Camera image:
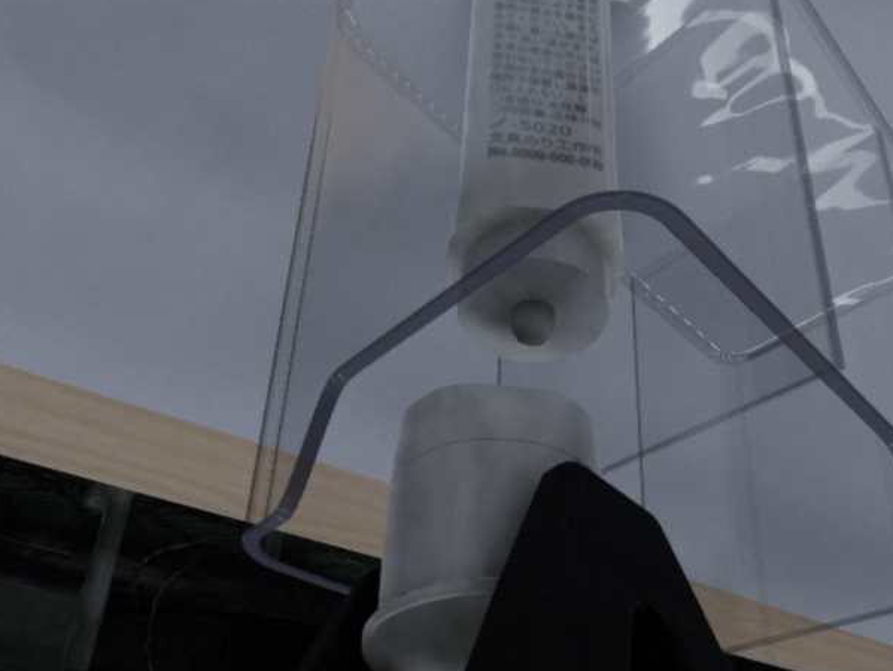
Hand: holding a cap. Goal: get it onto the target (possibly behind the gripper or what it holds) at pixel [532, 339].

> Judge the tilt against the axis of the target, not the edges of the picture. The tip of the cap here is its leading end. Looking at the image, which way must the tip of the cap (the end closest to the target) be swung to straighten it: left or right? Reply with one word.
right

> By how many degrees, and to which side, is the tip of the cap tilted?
2° to the left

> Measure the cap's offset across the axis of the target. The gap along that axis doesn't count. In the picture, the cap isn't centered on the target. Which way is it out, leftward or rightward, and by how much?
Leftward, 4 mm

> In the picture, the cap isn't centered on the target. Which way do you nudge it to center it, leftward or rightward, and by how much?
Rightward, 4 mm

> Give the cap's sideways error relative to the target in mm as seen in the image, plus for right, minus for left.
-4 mm

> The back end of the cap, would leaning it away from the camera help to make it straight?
Yes

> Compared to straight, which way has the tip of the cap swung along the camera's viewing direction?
Away from the camera
